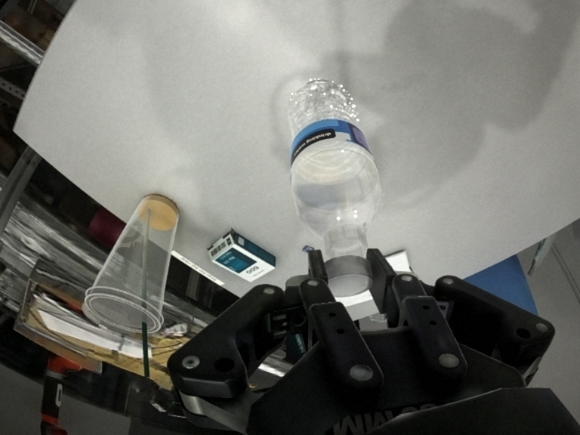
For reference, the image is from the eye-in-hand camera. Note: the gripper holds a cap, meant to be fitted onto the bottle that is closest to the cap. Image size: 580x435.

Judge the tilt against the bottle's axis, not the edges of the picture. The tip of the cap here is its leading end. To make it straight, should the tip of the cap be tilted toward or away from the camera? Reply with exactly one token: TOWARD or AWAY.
AWAY
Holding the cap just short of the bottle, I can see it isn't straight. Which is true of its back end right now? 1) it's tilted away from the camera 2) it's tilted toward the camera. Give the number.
1
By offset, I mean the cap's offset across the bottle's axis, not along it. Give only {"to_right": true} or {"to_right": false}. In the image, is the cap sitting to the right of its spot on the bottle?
{"to_right": false}
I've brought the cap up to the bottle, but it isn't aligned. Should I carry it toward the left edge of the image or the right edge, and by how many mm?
The right edge, 2.7 mm
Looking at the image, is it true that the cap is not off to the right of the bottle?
Yes
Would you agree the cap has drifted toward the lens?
No
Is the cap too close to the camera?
No.
